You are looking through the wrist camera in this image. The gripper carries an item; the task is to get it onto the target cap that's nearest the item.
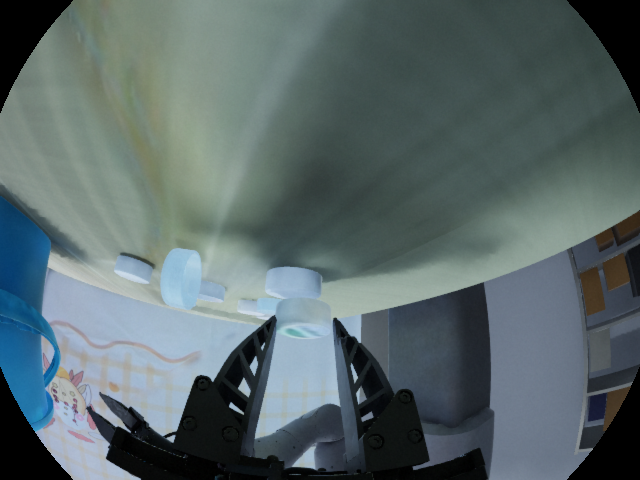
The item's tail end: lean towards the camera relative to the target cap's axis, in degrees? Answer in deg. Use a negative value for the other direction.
14
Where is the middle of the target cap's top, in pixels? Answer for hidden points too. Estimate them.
(292, 295)
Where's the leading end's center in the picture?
(303, 308)
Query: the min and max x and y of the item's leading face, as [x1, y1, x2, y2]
[276, 297, 331, 318]
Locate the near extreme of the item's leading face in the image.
(305, 297)
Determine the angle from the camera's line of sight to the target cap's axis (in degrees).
78°
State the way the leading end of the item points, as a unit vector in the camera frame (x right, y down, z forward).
[0.02, -0.78, 0.63]
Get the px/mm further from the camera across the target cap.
0.3
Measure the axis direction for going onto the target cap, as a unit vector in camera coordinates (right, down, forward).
[0.04, -0.90, 0.43]
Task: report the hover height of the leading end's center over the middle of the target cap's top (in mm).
7.6 mm
